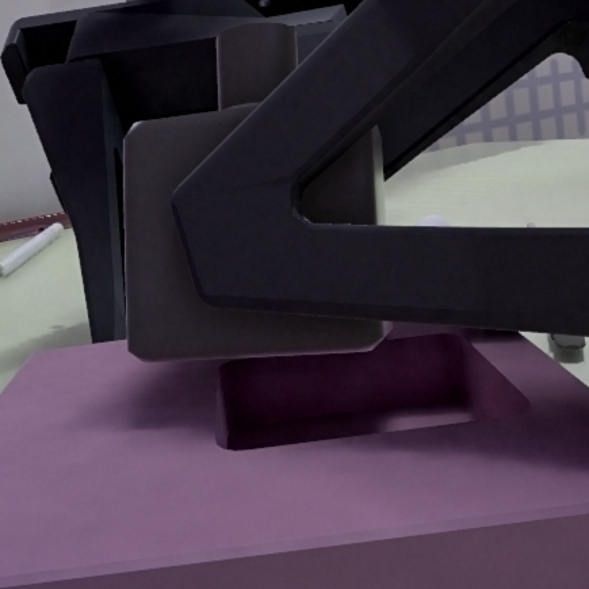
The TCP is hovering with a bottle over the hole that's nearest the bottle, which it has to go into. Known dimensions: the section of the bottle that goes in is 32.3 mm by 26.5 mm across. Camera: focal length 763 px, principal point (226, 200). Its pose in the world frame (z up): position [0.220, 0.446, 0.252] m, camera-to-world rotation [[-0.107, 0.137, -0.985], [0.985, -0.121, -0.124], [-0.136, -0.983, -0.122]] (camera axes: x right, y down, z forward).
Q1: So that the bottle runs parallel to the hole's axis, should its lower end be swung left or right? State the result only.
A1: right
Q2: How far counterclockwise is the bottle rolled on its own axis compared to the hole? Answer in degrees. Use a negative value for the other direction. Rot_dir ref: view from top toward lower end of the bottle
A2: -13
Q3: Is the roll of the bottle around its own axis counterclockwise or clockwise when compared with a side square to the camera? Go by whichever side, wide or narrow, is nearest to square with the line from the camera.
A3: clockwise
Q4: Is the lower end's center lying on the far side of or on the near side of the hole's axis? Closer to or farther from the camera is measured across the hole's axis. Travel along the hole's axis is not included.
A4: far side
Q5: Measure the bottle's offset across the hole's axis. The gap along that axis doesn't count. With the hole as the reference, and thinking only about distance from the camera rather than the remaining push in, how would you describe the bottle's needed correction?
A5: Closer to the camera
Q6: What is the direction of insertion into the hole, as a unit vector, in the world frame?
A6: [0.00, 0.00, -1.00]
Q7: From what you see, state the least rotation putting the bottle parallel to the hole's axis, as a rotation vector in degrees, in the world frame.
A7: [2, 15, 0]
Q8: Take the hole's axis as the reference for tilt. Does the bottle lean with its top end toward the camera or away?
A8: away
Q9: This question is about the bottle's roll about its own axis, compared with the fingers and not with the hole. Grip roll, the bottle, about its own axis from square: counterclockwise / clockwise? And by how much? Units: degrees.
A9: counterclockwise, 1 degree
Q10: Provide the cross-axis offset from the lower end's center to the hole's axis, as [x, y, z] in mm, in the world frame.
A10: [1.9, 10.6, 0.0]
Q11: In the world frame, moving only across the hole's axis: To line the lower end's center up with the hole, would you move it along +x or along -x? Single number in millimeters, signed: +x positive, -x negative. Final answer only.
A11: 1.9
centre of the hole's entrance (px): (354, 383)
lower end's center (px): (269, 350)
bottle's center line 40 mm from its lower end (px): (248, 63)
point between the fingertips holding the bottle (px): (219, 257)
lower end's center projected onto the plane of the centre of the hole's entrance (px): (274, 385)
